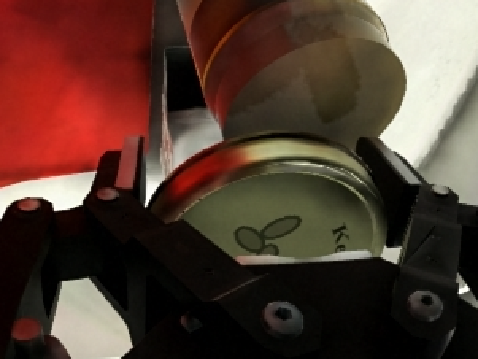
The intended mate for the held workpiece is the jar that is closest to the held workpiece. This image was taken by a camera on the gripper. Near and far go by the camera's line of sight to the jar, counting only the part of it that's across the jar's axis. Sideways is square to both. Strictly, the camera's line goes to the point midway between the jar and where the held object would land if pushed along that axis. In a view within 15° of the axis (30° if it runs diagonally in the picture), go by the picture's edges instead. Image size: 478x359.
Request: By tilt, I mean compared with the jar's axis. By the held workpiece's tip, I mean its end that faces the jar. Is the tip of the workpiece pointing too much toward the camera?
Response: No
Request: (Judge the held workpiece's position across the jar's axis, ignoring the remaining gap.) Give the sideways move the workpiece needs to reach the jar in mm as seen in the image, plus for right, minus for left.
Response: +29.6 mm
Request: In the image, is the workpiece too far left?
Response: Yes
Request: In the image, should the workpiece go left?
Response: No
